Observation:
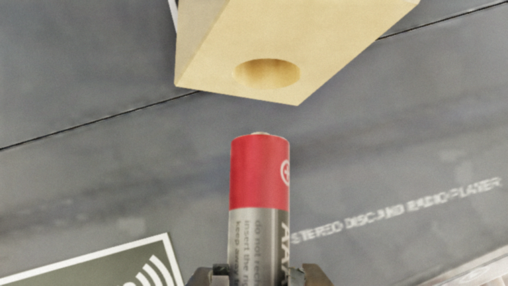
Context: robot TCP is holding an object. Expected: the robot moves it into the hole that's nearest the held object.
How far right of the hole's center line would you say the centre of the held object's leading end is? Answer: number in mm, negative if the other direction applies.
-1.2
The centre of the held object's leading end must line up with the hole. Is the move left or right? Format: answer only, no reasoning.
Right
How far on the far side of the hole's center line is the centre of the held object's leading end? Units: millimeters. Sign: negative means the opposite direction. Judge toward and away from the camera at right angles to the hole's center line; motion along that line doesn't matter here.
-0.6
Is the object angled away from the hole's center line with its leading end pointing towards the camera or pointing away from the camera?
Towards
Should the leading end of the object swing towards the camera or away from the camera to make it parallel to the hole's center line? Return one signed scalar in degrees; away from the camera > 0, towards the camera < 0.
3.6
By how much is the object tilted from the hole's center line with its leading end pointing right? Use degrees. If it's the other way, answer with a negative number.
0.9
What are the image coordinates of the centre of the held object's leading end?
(260, 134)
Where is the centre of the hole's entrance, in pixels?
(266, 74)
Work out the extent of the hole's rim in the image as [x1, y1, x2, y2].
[231, 58, 301, 89]
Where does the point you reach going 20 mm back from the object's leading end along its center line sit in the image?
(258, 249)
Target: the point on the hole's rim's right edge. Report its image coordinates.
(301, 74)
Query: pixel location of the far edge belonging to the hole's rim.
(266, 89)
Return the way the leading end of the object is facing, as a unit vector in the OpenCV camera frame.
[0.02, -0.96, 0.27]
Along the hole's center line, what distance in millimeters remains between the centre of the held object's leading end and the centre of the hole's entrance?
11.9 mm
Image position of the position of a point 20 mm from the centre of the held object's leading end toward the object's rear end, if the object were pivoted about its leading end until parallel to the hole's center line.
(260, 248)
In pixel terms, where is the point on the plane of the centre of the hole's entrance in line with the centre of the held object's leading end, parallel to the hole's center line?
(260, 73)
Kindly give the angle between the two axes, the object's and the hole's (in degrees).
3.7 deg
